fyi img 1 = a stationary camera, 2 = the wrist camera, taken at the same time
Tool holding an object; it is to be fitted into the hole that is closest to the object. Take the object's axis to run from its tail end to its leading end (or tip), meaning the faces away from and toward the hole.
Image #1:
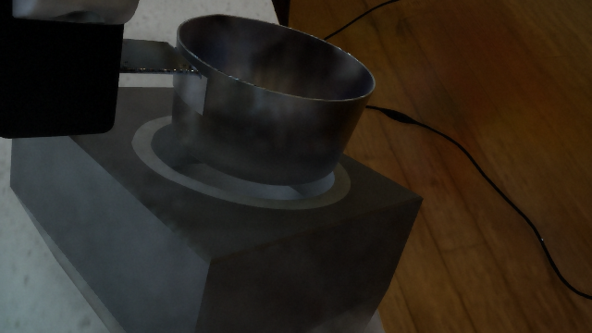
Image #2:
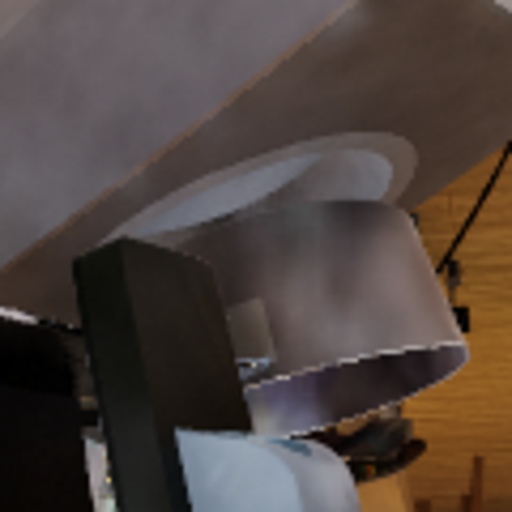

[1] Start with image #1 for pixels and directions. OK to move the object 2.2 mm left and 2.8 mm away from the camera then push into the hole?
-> No. That move goes the wrong way. Tilt the object's tail end 8.7 degrees away from the camera, pivoting on its leading end. Shift the object 2.2 mm left and 2.8 mm toward the camera. Then guide it straight in.
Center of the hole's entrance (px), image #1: (245, 154)
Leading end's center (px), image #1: (256, 138)
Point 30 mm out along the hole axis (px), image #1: (268, 57)
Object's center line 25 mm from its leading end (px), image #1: (277, 61)
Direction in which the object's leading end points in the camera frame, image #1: [-0.26, 0.83, 0.50]
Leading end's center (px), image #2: (272, 260)
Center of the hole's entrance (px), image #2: (249, 236)
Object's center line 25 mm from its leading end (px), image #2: (306, 391)
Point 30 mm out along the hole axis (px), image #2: (315, 387)
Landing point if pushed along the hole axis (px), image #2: (262, 236)
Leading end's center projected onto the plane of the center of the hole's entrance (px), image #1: (253, 152)

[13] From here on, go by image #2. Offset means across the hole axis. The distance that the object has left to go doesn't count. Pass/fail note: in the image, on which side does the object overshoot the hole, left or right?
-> Right

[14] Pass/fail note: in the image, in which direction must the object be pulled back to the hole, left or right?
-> Left
